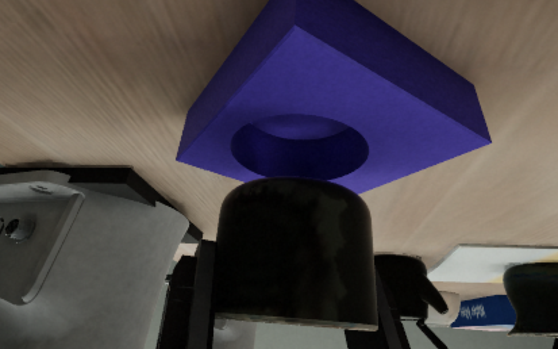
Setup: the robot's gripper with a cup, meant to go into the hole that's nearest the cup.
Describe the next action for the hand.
Shift the cup 4.3 mm away from the camera. Then guide it straight in.
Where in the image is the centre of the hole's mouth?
[298, 154]
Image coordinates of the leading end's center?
[295, 199]
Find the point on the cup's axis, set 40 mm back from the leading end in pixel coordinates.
[290, 311]
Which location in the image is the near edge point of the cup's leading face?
[296, 173]
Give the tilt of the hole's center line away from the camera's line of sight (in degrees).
61.0°
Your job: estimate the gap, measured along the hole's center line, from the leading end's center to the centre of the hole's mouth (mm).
23.2 mm
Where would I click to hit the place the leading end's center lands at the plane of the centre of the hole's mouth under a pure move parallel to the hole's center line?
[297, 149]
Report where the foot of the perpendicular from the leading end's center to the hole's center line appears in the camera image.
[296, 203]
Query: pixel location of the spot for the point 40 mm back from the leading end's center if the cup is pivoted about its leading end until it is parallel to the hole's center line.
[291, 311]
